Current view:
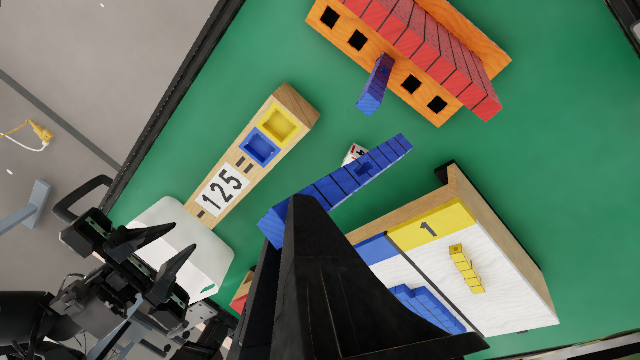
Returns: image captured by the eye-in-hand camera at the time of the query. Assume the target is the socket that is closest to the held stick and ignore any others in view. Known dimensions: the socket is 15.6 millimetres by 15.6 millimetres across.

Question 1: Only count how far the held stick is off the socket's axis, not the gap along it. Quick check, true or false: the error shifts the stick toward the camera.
False
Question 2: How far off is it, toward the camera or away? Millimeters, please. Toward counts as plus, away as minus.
-2.1 mm
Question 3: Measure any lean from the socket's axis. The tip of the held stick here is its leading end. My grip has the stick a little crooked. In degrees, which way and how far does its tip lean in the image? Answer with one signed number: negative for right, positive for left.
-18°
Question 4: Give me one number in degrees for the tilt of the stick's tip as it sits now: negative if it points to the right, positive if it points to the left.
-18°
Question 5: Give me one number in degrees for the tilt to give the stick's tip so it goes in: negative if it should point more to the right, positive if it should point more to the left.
+18°
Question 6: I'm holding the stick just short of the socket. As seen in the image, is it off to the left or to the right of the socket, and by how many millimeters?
To the left, 1.8 mm
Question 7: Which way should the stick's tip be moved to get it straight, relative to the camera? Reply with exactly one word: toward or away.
toward
